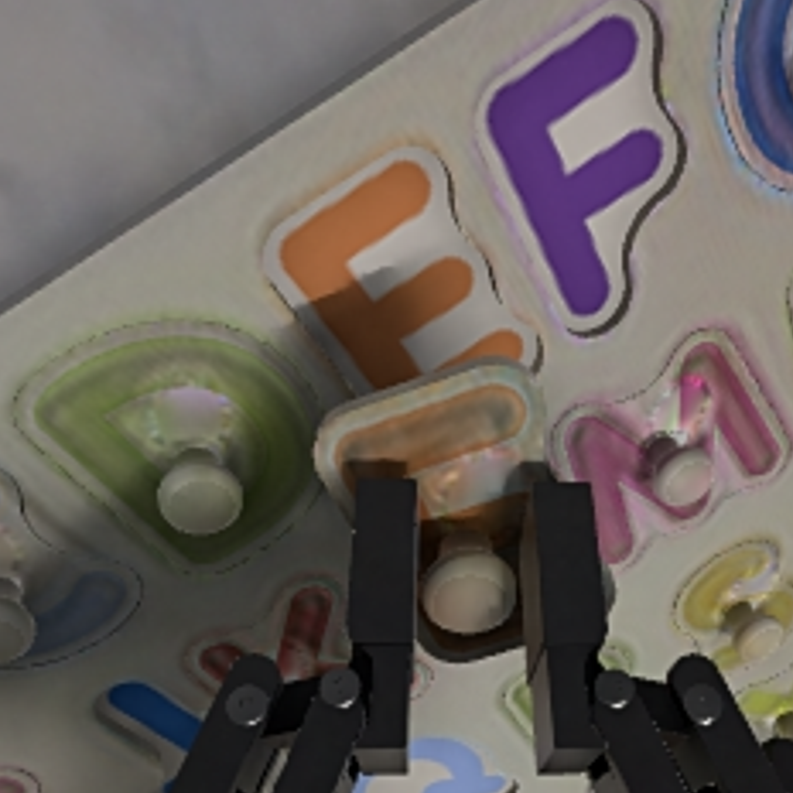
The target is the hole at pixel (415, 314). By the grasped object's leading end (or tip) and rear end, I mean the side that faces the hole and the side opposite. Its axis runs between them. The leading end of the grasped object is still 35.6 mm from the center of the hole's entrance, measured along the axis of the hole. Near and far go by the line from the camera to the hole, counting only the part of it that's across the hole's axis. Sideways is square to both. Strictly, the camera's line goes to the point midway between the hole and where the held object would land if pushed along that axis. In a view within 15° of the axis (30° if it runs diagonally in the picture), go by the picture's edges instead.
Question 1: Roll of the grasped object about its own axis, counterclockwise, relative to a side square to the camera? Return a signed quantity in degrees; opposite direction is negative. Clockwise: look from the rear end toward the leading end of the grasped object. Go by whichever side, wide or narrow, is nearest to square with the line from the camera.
+17
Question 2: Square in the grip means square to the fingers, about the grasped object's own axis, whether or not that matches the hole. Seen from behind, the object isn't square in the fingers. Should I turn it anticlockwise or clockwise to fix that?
clockwise
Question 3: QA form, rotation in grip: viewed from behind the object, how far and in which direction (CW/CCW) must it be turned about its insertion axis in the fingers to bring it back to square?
23° CW
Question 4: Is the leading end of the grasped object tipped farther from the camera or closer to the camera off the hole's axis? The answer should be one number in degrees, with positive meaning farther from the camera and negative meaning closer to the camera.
+9
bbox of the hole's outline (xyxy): [240, 119, 556, 465]
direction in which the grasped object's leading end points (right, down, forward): [-0.06, -0.60, 0.80]
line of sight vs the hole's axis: 27°
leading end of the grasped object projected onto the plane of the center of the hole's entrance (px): (410, 400)
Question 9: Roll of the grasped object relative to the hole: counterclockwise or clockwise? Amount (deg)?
clockwise, 8°
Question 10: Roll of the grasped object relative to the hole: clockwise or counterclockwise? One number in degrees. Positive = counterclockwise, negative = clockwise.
-8
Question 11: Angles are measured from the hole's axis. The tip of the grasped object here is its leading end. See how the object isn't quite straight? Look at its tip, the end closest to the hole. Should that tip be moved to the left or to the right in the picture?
Left
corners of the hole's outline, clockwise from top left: (240, 250), (423, 119), (556, 366), (409, 465)
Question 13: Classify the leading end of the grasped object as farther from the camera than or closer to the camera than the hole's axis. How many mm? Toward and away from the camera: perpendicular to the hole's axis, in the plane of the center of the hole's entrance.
farther, 13.0 mm
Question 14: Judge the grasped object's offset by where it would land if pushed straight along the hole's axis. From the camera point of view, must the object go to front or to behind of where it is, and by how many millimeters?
To front, 13.0 mm
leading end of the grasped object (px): (474, 520)
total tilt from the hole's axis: 15°
